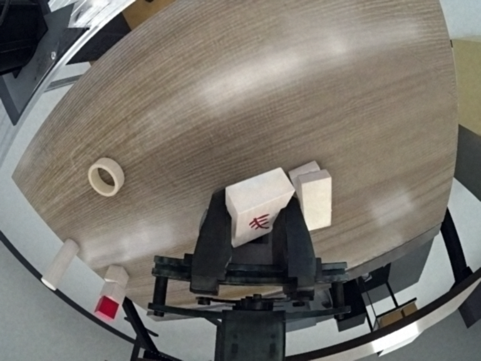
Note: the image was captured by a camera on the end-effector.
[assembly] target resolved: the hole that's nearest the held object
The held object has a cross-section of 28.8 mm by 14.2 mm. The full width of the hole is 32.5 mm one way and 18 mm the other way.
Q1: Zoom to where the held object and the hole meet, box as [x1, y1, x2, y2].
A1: [180, 180, 280, 280]
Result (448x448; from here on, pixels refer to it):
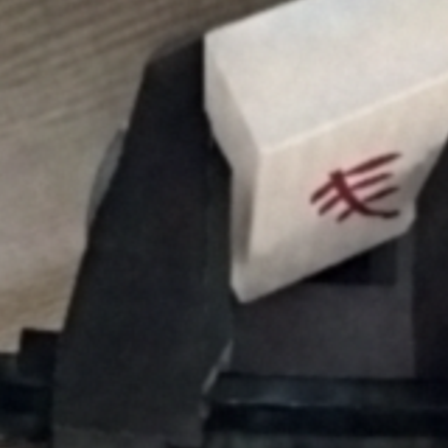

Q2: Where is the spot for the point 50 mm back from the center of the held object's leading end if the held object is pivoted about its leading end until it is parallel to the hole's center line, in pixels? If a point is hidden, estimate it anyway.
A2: [353, 81]

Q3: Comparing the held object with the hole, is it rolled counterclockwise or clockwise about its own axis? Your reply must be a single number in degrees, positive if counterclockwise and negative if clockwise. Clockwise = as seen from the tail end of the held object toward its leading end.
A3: 28

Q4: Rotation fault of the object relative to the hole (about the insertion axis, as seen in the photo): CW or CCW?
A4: CCW

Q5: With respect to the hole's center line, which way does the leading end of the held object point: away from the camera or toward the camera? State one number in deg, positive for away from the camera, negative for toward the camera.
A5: 1

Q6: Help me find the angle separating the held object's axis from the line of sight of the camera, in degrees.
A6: 19 degrees

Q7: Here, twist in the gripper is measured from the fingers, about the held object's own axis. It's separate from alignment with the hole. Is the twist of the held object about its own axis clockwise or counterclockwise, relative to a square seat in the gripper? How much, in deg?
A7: Counterclockwise, 27 degrees

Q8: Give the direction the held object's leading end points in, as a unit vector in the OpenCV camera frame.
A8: [-0.06, 0.52, 0.85]

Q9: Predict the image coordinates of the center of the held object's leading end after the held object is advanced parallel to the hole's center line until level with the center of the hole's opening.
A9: [305, 232]

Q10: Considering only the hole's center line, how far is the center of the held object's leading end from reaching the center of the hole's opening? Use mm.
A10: 2 mm

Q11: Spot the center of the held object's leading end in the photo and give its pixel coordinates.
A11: [307, 228]

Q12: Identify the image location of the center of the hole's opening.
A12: [294, 226]

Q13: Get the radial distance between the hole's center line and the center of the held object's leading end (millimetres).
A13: 2 mm
